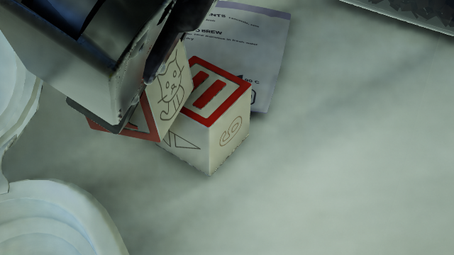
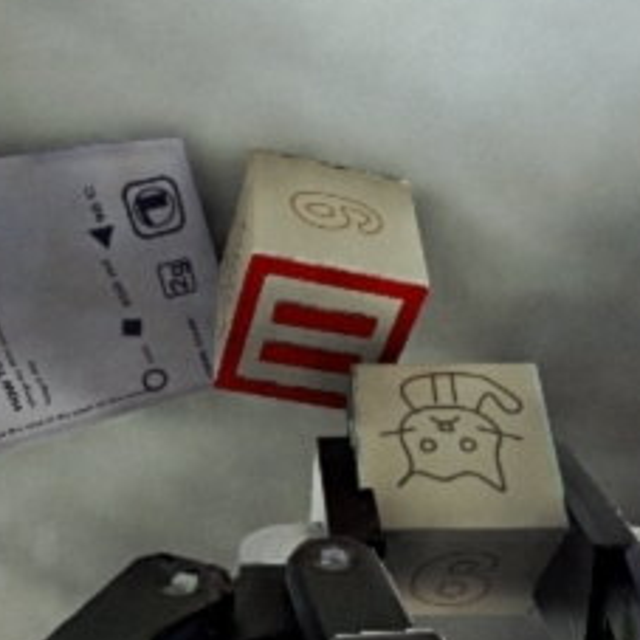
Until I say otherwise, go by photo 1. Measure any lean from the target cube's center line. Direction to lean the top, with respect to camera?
Toward the camera.
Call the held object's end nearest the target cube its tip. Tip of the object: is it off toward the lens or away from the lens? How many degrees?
Toward the lens, 5°
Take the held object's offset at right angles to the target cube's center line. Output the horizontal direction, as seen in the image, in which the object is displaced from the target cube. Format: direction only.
left
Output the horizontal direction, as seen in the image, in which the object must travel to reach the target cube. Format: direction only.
right
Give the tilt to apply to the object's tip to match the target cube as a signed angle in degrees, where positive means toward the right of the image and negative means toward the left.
-8°
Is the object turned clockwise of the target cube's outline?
No.
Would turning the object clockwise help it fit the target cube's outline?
Yes.
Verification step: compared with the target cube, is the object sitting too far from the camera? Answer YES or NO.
NO
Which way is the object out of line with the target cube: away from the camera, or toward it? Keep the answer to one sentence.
It is out of line toward the camera.
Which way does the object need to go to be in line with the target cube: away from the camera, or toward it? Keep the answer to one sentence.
It needs to go away from the camera.
